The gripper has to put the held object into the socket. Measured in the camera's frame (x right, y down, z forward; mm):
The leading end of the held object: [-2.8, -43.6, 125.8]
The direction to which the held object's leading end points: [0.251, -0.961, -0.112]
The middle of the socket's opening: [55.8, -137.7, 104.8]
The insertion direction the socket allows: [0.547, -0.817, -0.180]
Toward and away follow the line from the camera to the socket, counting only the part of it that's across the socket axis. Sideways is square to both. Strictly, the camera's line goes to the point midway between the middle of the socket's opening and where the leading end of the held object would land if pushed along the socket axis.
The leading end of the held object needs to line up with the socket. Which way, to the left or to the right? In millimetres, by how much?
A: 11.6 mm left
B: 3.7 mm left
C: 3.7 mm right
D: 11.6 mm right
B
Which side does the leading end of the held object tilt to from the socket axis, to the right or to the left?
left
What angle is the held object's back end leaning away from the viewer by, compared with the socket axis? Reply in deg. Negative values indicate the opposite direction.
-8
